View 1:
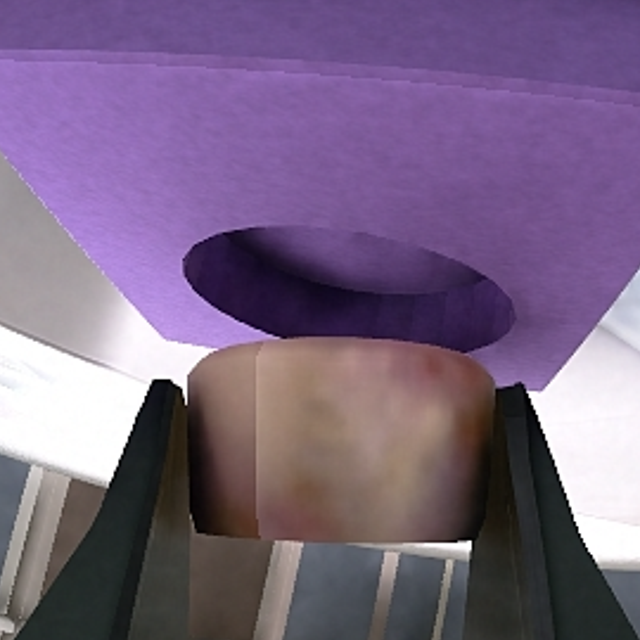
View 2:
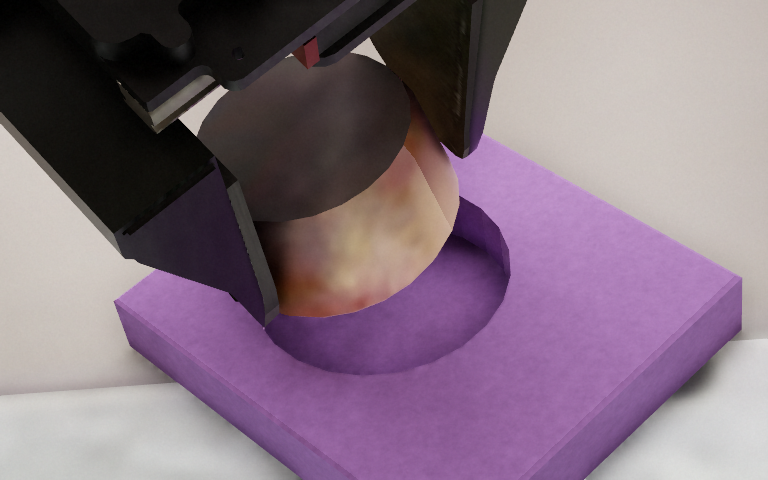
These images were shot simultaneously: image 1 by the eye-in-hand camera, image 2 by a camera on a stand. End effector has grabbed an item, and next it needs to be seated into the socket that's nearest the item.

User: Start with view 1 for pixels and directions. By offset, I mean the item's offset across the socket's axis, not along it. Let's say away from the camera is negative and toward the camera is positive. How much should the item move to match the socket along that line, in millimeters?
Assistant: +10.5 mm
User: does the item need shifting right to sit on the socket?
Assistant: no
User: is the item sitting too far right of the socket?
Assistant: yes
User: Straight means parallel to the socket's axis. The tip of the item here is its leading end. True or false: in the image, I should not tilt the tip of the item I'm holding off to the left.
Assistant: True
